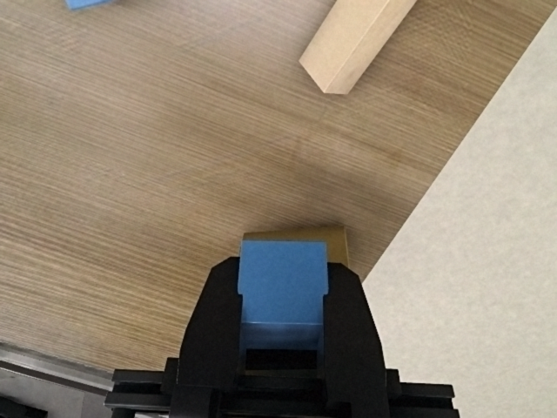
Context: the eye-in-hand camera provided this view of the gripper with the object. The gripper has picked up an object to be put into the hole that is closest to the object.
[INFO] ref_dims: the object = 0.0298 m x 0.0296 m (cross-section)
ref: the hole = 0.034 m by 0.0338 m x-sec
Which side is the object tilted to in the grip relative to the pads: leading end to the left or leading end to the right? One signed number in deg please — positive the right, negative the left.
0
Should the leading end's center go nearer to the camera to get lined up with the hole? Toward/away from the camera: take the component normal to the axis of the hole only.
No
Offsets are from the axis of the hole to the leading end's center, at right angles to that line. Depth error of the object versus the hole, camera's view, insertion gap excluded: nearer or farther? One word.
nearer
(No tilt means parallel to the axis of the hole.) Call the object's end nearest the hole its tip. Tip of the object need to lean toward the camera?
Yes
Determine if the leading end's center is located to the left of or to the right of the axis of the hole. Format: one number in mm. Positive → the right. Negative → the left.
4
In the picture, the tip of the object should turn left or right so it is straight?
right
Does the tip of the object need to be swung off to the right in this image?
Yes.
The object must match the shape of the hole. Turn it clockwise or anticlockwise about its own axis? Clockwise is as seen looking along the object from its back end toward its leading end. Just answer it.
Clockwise
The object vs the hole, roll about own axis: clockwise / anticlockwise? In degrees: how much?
Anticlockwise, 2 deg
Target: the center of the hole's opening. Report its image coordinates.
(276, 327)
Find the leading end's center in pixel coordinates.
(282, 311)
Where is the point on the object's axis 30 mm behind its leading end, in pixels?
(283, 279)
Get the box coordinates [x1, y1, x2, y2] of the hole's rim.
[229, 295, 318, 364]
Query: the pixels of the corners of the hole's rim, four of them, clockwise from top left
(243, 299), (317, 295), (318, 362), (229, 364)
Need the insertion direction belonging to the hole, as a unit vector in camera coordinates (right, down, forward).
[0.15, 0.84, 0.53]
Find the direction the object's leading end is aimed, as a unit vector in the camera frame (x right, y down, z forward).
[0.00, 0.57, 0.82]
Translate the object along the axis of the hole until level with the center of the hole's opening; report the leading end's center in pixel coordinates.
(285, 327)
